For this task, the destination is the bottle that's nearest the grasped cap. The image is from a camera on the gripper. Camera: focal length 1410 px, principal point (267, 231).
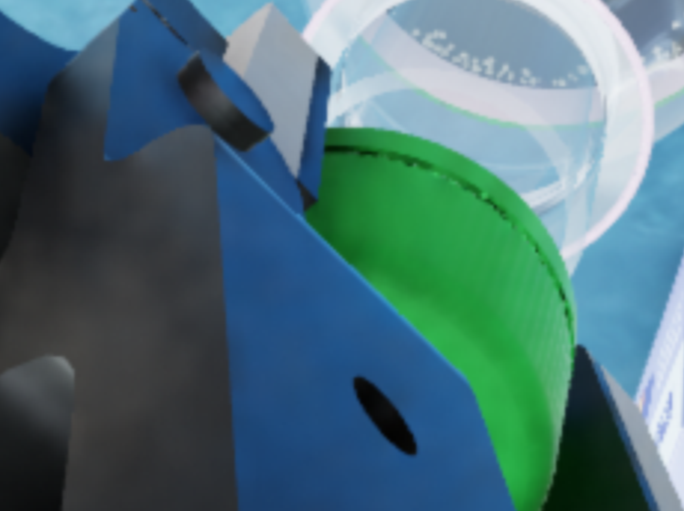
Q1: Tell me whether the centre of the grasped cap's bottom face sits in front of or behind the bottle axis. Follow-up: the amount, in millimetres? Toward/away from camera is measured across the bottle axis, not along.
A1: Behind, 2.8 mm
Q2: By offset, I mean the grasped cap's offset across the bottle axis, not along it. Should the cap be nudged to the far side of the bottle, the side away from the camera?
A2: No
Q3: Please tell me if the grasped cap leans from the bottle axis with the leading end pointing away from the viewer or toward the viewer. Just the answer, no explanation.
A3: Away
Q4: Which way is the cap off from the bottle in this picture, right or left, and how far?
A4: Left, 1.6 mm
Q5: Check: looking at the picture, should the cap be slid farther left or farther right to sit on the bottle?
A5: Farther right
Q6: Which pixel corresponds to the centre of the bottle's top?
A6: (429, 210)
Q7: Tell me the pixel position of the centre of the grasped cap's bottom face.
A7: (367, 312)
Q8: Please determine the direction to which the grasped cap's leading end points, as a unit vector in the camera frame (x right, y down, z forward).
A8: [0.25, -0.47, 0.85]
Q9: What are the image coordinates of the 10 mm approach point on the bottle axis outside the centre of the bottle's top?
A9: (405, 275)
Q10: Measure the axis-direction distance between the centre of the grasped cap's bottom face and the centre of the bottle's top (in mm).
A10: 12.3 mm
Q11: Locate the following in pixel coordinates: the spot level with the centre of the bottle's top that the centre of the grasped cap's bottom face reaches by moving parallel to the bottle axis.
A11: (400, 231)
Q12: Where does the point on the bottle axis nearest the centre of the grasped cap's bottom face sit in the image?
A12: (399, 291)
